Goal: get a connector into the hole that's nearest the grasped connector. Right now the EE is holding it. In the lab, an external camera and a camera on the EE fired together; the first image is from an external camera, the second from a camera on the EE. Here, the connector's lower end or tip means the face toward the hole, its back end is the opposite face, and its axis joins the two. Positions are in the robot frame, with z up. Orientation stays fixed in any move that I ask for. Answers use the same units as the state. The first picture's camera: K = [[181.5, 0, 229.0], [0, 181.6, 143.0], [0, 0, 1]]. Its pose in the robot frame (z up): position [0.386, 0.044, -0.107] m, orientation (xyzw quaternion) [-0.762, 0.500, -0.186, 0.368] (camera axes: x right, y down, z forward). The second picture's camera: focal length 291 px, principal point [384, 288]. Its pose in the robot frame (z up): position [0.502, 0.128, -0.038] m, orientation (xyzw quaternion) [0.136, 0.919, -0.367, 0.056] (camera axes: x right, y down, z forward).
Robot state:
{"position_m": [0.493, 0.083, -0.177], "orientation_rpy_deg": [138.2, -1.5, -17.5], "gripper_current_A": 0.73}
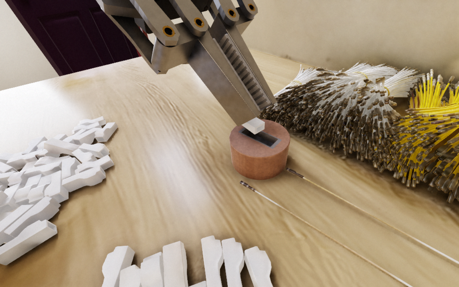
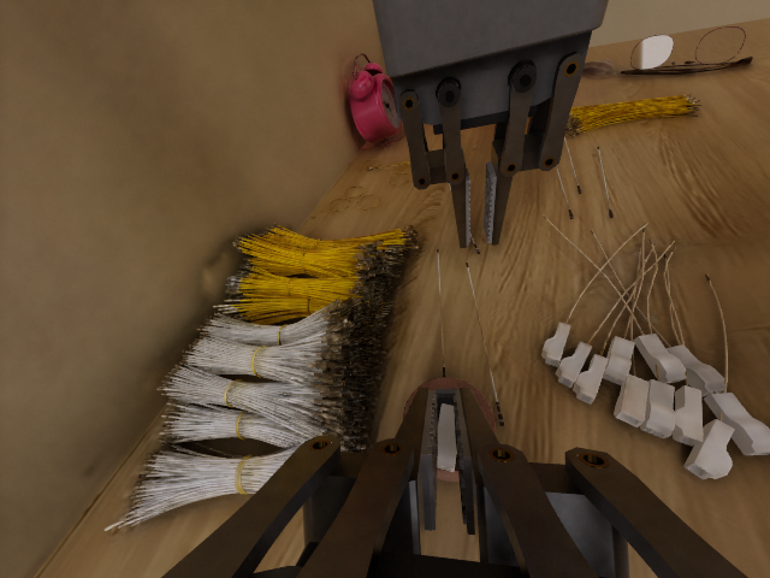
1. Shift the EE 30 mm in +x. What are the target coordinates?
[0.523, 0.083, -0.177]
